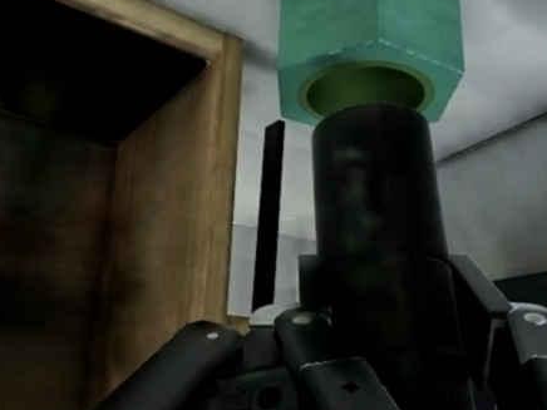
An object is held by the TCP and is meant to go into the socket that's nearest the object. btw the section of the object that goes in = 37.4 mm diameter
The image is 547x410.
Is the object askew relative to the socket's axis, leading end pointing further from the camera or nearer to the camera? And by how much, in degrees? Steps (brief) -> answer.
Leading end at (369, 134)
50 mm back along its center line: (384, 287)
If it were straight, that would be at (371, 291)
The difference has a component of 2.8 px nearer to the camera
At about 0.57 px/mm, that's 2.8 / 0.57 = 4.9 mm
Its tail end leans asin(4.9 / 50) = 6° that way, so its leading end points further from the camera
Final answer: 6° further
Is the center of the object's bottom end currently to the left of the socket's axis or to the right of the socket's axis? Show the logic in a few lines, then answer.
Leading end at (369, 134), socket at (364, 97)
Gap along the axis ≈ 19.1 mm
Pushed straight in, it lands at (369, 82)
Its miss has a component of 4.3 px to the right
Scale that way ≈ 2.97 px/mm
Offset = 4.3 / 2.97 = 1.4 mm
Final answer: right
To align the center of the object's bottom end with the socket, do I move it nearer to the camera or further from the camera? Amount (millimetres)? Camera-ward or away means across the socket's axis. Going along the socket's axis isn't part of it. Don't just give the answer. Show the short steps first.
Leading end at (369, 134), socket at (364, 97)
Gap along the axis ≈ 19.1 mm
Pushed straight in, it lands at (369, 82)
Its miss has a component of 15.4 px nearer to the camera
Scale that way ≈ 1.47 px/mm
Offset = 15.4 / 1.47 = 10.5 mm
Final answer: 10.5 mm further
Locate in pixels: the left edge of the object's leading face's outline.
(311, 140)
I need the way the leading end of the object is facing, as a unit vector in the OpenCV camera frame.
[-0.03, -0.91, 0.41]
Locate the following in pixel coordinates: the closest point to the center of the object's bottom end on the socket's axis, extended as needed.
(365, 148)
